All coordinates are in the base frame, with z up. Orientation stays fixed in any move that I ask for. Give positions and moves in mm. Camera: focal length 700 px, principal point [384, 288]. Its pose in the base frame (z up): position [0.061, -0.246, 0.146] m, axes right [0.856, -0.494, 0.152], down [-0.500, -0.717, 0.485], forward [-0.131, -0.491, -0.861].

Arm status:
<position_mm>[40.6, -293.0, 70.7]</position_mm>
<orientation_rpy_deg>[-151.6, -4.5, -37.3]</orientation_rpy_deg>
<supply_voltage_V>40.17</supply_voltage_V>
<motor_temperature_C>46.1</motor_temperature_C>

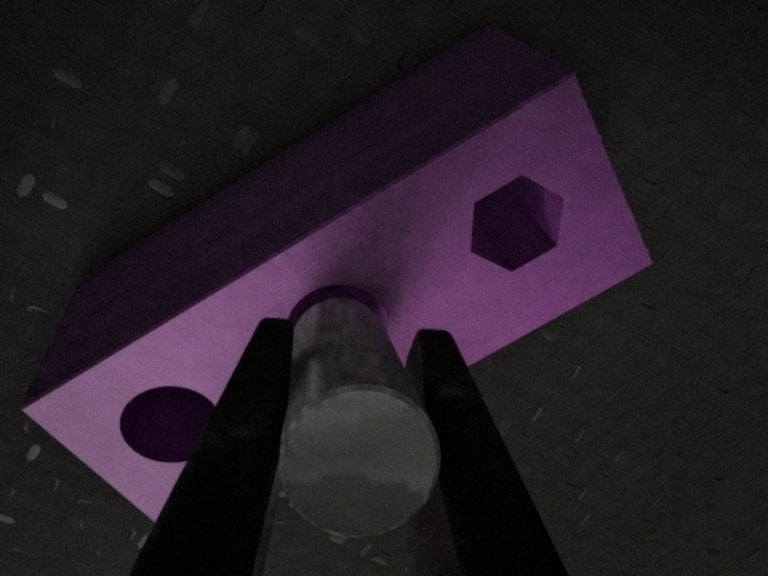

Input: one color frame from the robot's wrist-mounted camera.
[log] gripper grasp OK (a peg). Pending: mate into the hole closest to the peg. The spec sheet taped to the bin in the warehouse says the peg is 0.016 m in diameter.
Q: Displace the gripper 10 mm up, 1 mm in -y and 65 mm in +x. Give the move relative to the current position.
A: [65.0, -1.0, 10.0]
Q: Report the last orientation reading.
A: [-151.6, -4.5, -37.3]
